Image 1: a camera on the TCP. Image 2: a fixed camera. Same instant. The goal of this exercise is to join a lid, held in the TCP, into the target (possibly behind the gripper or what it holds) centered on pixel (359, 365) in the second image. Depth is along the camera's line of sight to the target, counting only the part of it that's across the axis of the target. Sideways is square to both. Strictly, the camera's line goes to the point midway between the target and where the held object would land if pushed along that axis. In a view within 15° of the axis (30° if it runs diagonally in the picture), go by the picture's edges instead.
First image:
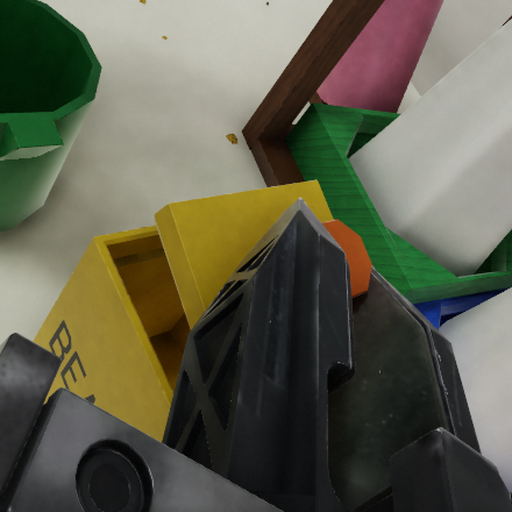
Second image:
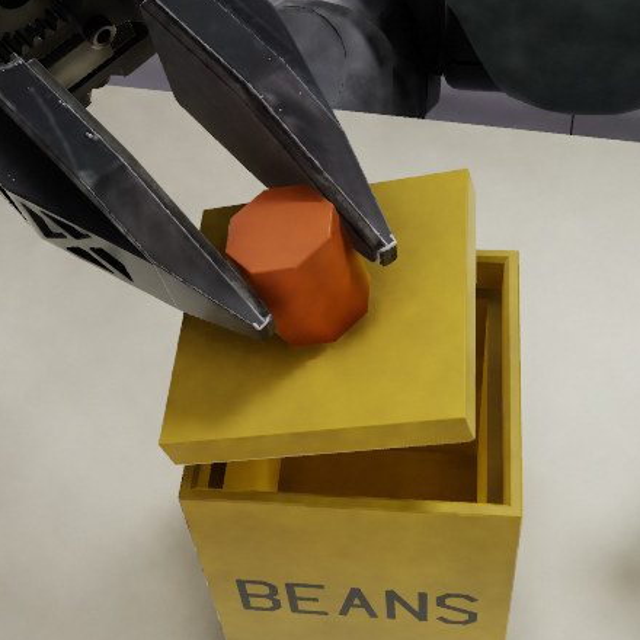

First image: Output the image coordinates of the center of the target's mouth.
(236, 306)
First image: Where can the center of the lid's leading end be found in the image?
(266, 295)
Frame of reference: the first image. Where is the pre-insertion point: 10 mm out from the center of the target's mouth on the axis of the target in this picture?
(255, 284)
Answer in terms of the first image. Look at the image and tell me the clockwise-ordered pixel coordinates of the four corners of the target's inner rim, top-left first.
(105, 242), (262, 210), (354, 364), (197, 444)
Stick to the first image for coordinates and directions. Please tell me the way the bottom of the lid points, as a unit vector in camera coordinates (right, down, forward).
[-0.65, 0.45, 0.61]
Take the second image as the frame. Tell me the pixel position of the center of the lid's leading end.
(334, 330)
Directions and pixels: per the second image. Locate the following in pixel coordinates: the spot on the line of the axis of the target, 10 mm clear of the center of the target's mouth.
(356, 329)
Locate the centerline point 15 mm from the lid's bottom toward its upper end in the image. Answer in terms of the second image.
(303, 273)
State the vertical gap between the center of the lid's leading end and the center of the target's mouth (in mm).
10.3
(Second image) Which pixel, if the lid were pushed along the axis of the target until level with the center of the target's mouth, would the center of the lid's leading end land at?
(338, 368)
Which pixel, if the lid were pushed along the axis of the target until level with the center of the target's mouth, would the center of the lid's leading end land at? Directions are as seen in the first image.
(245, 318)
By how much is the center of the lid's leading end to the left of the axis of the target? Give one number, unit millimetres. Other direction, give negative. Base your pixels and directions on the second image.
3.5
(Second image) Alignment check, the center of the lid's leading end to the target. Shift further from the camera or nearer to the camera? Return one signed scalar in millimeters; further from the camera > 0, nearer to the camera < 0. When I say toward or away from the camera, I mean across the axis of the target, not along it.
0.1
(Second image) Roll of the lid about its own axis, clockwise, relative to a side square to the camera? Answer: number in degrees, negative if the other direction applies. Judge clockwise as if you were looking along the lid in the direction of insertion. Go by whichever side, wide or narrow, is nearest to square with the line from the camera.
27
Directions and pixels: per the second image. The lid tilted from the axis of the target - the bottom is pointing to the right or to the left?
right
